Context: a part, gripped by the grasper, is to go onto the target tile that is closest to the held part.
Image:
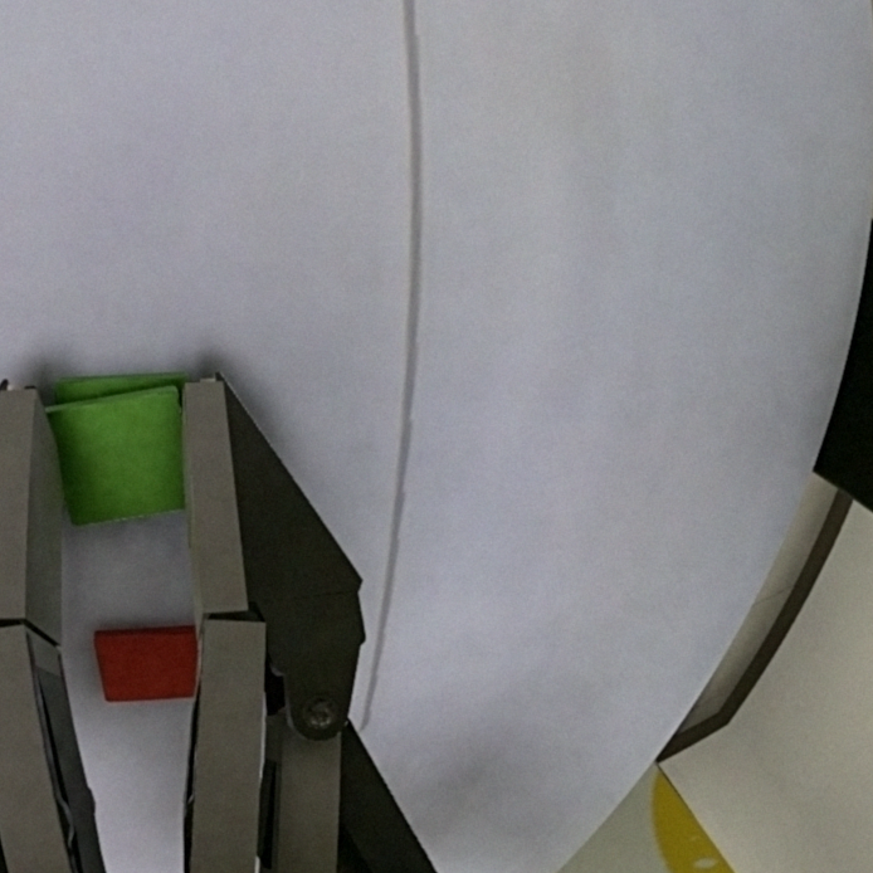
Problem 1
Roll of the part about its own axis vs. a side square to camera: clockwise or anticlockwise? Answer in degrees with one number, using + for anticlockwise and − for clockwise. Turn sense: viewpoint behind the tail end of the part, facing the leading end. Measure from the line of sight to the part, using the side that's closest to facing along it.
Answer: +16
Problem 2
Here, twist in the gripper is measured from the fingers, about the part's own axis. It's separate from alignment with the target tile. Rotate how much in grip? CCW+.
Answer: -8°
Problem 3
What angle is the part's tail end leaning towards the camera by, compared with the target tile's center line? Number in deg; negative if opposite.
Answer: -2
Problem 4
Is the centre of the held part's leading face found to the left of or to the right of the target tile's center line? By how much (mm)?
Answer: Left, 0.5 mm
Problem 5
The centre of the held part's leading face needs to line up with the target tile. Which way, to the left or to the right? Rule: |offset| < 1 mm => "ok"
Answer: ok
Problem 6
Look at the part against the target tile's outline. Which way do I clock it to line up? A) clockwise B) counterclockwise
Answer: A
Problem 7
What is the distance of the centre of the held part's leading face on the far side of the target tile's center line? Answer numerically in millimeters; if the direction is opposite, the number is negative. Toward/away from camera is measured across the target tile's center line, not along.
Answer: +2.0
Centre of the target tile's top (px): (125, 440)
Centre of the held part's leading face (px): (121, 456)
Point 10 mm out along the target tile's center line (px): (124, 464)
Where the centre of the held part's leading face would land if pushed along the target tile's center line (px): (121, 449)
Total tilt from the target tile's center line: 2°
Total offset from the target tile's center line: 2.1 mm
